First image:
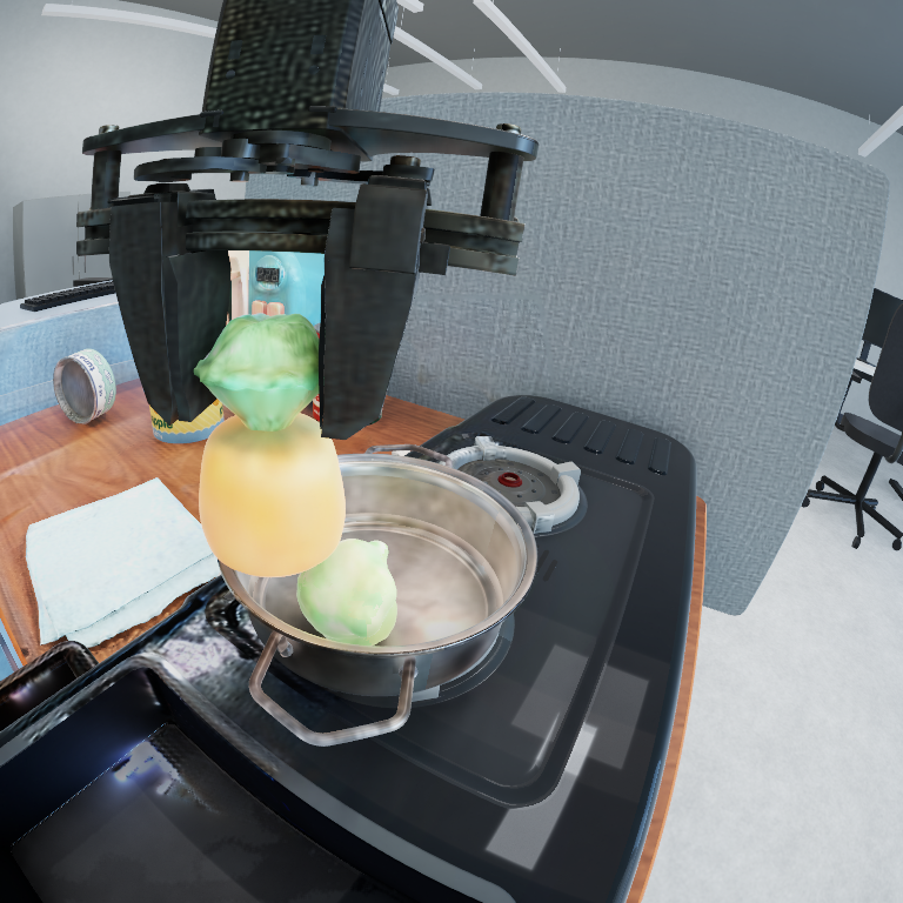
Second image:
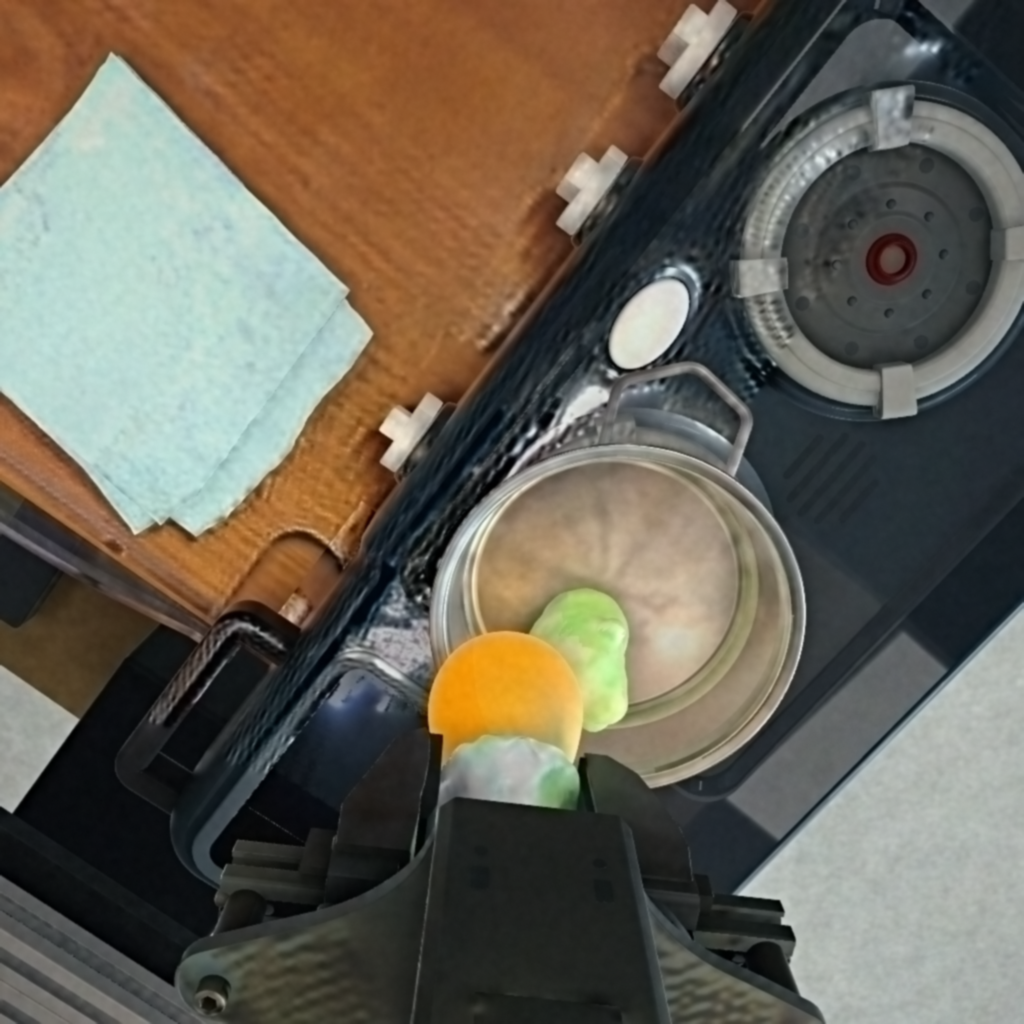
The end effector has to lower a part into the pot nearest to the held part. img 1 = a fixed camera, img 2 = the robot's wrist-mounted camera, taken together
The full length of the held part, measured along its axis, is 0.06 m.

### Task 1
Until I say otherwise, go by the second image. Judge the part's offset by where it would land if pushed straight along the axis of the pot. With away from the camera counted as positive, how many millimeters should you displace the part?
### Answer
-12.4 mm
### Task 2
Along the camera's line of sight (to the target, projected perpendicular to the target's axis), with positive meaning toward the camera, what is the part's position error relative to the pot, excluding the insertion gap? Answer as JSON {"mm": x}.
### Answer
{"mm": -12.4}
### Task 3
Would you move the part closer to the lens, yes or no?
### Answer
Yes
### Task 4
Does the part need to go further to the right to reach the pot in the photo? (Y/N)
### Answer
Y
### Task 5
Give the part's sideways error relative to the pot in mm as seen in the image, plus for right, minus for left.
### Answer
-30.9 mm
